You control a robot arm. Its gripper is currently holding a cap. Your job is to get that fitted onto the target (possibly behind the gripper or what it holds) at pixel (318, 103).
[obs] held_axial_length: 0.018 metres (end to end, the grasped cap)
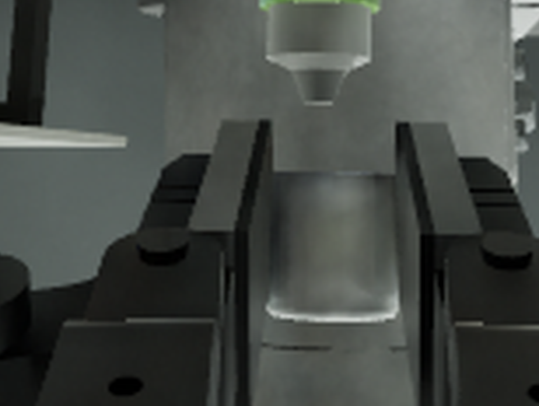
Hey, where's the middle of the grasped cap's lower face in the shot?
(333, 174)
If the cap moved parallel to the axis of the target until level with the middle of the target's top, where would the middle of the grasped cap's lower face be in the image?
(333, 102)
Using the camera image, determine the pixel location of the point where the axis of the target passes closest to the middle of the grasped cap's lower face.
(318, 174)
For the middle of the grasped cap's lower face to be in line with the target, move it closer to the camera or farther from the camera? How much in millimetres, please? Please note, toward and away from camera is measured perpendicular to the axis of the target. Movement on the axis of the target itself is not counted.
Can't tell exactly from this view: probably between 11 mm closer and 19 mm farther. I'd look again from closer, or from another side.
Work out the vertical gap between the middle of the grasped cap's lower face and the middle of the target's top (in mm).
10
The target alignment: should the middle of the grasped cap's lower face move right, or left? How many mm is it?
2 mm left
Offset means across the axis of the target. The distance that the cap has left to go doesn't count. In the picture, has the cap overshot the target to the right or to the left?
It has overshot to the right.
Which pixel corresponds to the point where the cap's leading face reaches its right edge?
(396, 175)
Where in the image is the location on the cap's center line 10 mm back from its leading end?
(332, 249)
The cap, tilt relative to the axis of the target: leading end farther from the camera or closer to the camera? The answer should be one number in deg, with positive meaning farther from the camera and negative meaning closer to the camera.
1.3
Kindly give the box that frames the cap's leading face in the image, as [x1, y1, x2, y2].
[269, 171, 396, 176]
